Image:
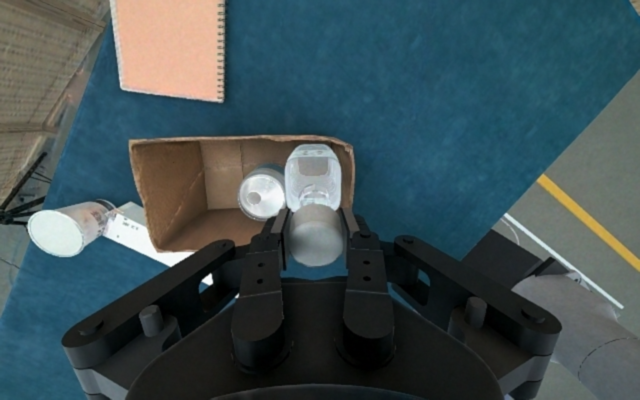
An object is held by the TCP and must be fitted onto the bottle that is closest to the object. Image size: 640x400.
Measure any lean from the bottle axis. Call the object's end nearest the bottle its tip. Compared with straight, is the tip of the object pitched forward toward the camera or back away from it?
The tip is pitched forward toward the camera.
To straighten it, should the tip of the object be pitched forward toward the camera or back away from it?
The tip should be pitched back away from the camera.
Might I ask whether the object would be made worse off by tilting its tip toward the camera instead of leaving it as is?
Yes
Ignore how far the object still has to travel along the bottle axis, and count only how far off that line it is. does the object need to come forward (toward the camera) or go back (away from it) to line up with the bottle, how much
back, 2.4 mm
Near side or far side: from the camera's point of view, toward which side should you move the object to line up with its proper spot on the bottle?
Far side
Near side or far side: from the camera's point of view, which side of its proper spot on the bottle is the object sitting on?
Near side
